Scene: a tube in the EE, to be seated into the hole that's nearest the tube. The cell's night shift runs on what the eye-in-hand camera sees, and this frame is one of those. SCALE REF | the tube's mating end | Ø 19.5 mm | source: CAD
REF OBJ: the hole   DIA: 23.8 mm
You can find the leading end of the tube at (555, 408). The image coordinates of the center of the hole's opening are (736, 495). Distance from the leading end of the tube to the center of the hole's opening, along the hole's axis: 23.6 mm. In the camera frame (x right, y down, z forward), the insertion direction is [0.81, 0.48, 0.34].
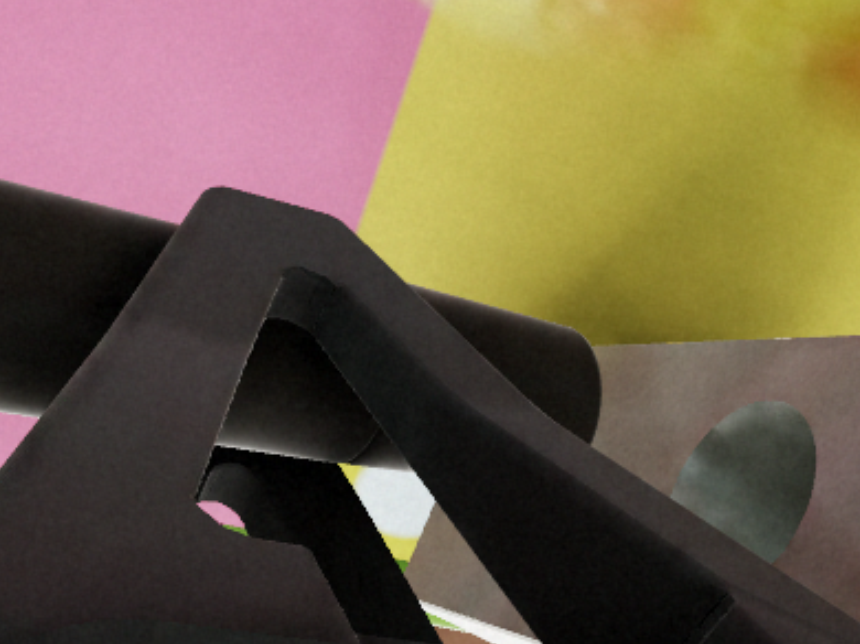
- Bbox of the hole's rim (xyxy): [663, 400, 816, 596]
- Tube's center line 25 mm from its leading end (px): (350, 367)
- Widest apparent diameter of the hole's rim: 211 px
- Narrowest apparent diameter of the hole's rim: 130 px
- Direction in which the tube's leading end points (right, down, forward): [0.87, 0.22, 0.44]
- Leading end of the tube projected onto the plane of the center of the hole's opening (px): (714, 498)

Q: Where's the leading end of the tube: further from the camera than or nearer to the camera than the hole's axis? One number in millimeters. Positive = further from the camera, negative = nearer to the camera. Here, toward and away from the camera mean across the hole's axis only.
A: 3.2

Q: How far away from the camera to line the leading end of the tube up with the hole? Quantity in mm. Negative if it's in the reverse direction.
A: -3.2

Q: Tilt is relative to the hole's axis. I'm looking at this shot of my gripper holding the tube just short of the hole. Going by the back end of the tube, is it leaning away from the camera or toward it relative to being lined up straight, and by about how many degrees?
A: Toward the camera, 6.4°

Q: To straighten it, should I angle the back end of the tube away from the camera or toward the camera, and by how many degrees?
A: Away from the camera, 6.4 degrees

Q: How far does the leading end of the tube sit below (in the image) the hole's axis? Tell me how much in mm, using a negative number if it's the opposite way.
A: 1.5

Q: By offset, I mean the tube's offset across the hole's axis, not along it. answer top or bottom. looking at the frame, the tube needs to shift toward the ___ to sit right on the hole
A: top

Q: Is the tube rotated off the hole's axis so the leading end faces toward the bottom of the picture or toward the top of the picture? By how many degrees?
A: 15.2 degrees up
